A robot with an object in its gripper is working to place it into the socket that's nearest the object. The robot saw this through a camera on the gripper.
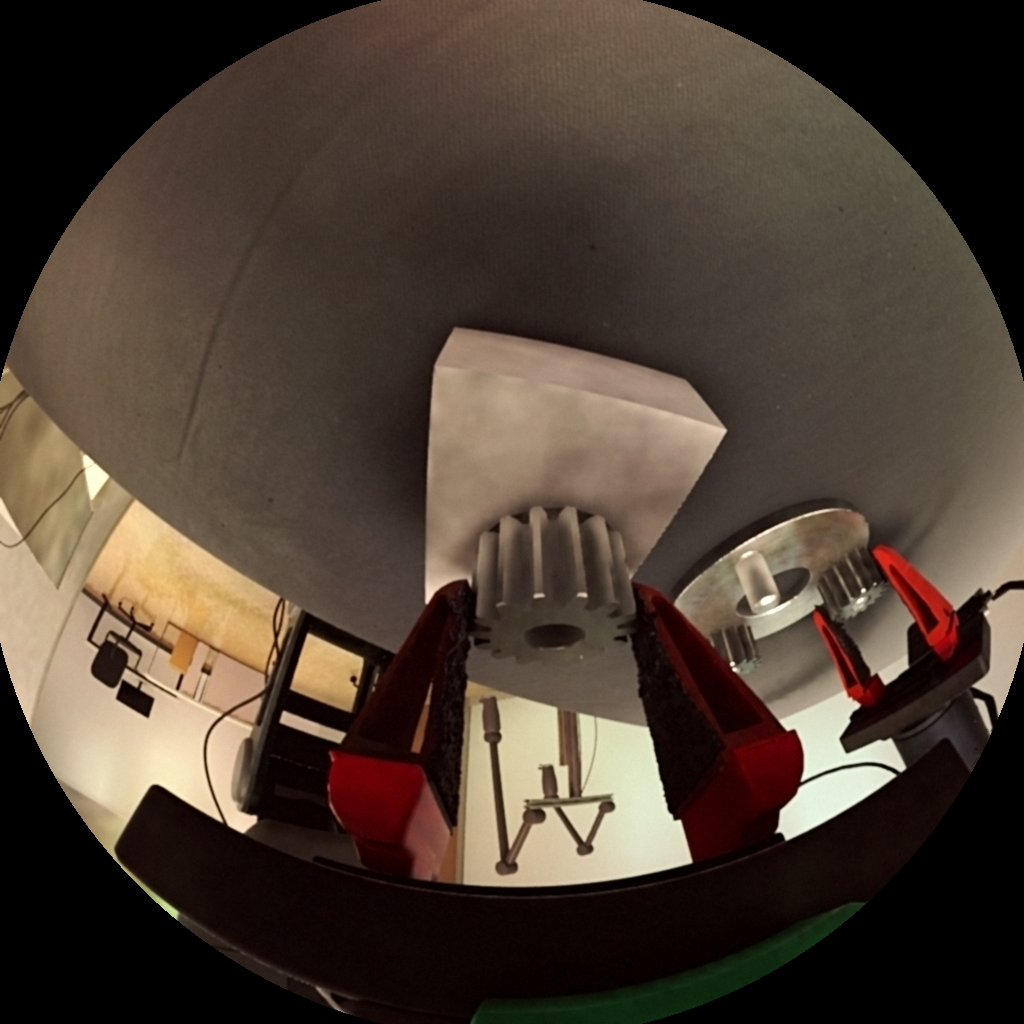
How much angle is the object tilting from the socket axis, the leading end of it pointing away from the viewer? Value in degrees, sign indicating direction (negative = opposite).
-1
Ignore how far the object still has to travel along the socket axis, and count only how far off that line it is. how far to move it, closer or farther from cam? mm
farther, 5 mm
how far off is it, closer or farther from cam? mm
closer, 5 mm
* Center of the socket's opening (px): [549, 559]
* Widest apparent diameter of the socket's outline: 144 px
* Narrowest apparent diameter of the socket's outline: 89 px
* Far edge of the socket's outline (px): [551, 597]
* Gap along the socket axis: 3 mm
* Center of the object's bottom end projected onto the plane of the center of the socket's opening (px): [548, 549]
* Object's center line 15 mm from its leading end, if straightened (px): [552, 602]
